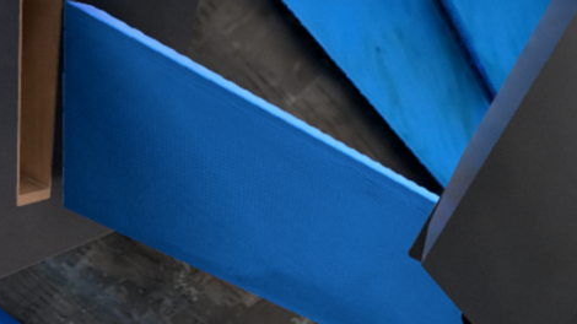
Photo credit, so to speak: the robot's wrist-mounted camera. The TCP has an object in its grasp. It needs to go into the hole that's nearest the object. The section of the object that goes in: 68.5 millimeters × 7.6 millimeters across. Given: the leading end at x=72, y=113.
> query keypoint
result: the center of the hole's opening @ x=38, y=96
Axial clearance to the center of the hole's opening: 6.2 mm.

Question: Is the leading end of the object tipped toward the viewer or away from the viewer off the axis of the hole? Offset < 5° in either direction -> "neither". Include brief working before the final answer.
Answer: Leading end at x=72, y=113
50 mm back along its center line: x=233, y=194
If it were straight, that would be at x=232, y=197
The difference has a component of 0.6 px toward the viewer
At about 1.16 px/mm, that's 0.6 / 1.16 = 0.5 mm
Its tail end leans asin(0.5 / 50) = 1° that way, so its leading end points away from the viewer
Final answer: neither
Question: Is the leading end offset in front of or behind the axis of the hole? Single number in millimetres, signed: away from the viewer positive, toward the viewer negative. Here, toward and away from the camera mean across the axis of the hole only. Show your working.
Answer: Leading end at x=72, y=113, hole at x=38, y=96
Gap along the axis ≈ 6.2 mm
Pushed straight in, it lands at x=49, y=101
Its miss has a component of 12.2 px away from the viewer
Scale that way ≈ 3.35 px/mm
Offset = 12.2 / 3.35 = 3.6 mm
Final answer: 3.6
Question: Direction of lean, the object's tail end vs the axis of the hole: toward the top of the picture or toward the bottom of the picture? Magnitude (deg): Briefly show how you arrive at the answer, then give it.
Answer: Leading end at x=72, y=113
50 mm back along its center line: x=233, y=194
If it were straight, that would be at x=232, y=197
The difference has a component of 2.7 px toward the top of the picture
At about 2.83 px/mm, that's 2.7 / 2.83 = 1.0 mm
Its tail end leans asin(1.0 / 50) = 1° that way, so its leading end points toward the bottom of the picture
Final answer: up, 1°
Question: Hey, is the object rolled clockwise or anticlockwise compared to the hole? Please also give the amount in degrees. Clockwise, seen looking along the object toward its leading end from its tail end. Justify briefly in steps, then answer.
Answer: Across its leading end, its midline runs from x=68, y=200 to x=77, y=0
Matched to the hole, that would run from x=67, y=200 to x=78, y=1
So it's rolled about 1° anticlockwise
Final answer: anticlockwise, 1°
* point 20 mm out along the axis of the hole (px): x=111, y=135
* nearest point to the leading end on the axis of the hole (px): x=61, y=109
